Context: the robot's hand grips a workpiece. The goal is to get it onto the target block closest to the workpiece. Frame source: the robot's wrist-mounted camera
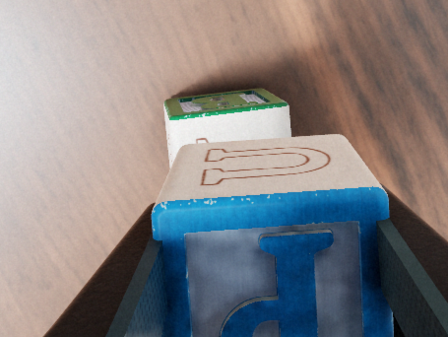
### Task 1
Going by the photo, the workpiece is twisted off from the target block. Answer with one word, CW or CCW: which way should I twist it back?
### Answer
CCW
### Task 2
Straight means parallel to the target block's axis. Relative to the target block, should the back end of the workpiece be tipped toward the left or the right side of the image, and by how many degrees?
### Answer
Toward the right side, 11 degrees
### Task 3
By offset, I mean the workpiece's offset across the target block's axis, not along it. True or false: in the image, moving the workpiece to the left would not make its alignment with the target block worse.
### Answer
False
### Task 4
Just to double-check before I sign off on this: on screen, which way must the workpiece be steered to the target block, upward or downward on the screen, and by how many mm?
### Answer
Downward, 1.7 mm
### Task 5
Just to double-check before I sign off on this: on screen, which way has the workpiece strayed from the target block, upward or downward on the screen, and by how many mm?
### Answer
Upward, 1.7 mm
